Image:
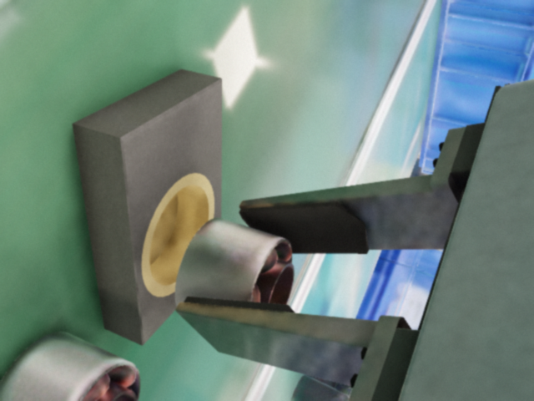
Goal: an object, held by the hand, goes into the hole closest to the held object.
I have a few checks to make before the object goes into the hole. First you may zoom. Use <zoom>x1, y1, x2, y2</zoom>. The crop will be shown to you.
<zoom>90, 121, 370, 401</zoom>
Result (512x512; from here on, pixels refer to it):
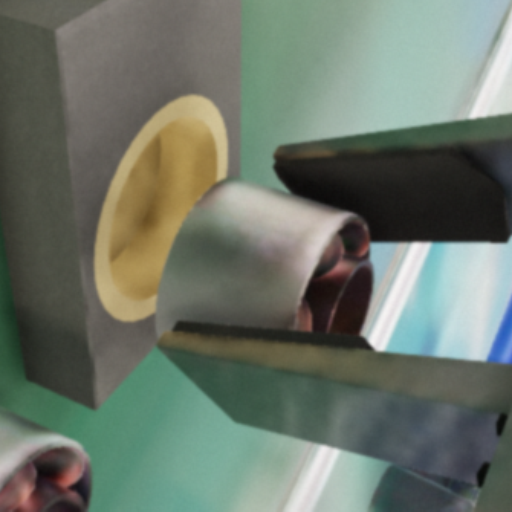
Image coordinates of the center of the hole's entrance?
(167, 208)
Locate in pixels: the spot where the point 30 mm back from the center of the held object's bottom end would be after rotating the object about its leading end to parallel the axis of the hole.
(321, 309)
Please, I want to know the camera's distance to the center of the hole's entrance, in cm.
24.3 cm
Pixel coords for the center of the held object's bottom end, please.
(208, 267)
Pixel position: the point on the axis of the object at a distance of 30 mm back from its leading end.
(321, 307)
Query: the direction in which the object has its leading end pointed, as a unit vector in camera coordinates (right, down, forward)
[-0.90, -0.26, 0.35]
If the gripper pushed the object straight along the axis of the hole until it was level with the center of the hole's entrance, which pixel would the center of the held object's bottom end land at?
(157, 248)
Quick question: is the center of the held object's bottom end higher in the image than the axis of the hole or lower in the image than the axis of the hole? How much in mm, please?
Lower, 9.7 mm
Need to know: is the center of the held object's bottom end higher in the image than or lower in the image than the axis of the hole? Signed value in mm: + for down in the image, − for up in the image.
9.7
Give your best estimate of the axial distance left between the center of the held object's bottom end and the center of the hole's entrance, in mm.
14.4 mm
